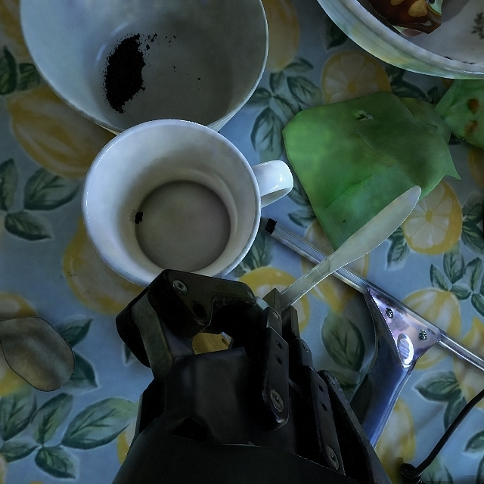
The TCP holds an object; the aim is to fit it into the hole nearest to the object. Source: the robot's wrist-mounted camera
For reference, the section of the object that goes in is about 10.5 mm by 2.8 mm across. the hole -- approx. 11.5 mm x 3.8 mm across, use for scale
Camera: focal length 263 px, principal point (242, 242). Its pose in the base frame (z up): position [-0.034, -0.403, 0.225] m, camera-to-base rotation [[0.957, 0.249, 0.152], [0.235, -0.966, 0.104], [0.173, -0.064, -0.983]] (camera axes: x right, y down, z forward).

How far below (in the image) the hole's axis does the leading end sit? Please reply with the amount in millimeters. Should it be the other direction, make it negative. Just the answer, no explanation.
-0.2

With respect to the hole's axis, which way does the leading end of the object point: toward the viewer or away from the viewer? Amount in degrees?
0.1 deg away

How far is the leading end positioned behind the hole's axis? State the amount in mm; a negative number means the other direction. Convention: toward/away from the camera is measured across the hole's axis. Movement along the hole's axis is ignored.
+1.8

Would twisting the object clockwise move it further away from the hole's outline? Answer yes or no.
Yes

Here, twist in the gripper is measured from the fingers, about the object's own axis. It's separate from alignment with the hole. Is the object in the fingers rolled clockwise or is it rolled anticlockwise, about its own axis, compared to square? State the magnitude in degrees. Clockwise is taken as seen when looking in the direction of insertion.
Unclear from this view: somewhere between 39.0 deg clockwise and 8.0 deg clockwise. A closer look or another angle would help.

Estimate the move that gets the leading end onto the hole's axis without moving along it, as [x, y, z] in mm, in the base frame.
[-0.8, -0.4, 1.6]

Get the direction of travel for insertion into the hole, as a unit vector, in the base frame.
[-0.49, -0.77, -0.41]

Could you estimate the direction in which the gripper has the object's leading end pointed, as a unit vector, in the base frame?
[-0.49, -0.77, -0.41]

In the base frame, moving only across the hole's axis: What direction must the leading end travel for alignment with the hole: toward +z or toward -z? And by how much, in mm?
1.6 mm +z

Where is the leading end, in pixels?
(230, 341)

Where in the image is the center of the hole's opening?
(227, 344)

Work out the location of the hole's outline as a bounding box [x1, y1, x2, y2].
[221, 337, 233, 351]

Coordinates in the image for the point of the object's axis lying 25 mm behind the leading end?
(255, 322)

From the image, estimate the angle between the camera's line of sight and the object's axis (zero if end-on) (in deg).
60.3

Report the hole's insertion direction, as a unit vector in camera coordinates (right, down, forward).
[-0.72, 0.65, 0.25]

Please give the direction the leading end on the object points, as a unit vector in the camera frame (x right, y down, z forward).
[-0.72, 0.64, 0.25]

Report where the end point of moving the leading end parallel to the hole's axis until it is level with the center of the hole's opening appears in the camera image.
(228, 343)
